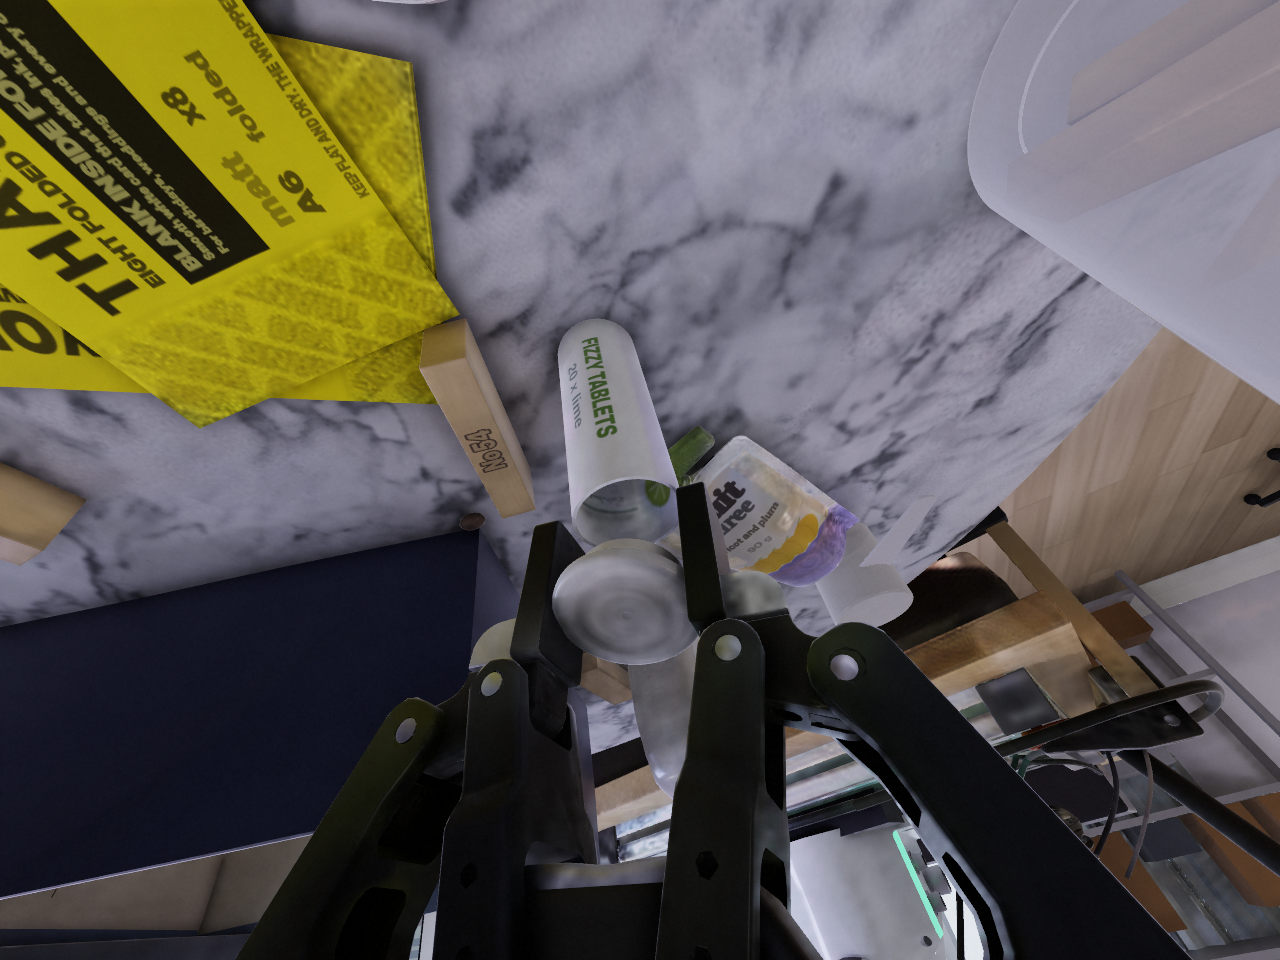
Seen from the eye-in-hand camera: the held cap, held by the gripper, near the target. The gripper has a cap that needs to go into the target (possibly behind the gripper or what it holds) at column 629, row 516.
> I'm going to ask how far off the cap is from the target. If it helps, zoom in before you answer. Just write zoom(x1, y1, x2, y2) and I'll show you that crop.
zoom(510, 440, 740, 670)
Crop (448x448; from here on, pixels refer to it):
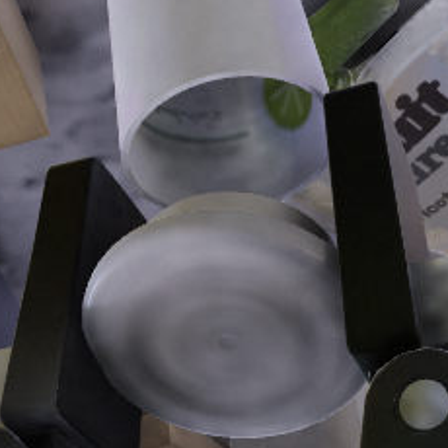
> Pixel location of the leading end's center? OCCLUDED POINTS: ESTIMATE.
(237, 277)
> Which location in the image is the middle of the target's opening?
(232, 148)
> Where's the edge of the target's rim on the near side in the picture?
(219, 77)
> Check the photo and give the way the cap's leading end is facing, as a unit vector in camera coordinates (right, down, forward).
[0.09, -0.51, 0.85]
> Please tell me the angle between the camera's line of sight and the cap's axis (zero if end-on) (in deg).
43.4
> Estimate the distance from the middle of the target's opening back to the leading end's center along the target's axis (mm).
16.4
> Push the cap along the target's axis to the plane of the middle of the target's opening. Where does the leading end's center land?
(218, 177)
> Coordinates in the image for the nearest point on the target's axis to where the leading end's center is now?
(252, 249)
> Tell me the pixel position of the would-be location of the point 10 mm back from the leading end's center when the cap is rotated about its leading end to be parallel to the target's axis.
(250, 348)
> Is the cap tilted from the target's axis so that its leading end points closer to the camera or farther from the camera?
Farther
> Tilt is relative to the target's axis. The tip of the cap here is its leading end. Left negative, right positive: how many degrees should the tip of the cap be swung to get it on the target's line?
-12.9°
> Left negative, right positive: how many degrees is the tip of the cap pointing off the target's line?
12.9°
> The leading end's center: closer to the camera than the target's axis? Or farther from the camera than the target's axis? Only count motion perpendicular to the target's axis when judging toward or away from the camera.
Farther
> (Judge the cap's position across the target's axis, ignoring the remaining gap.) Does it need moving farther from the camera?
No.
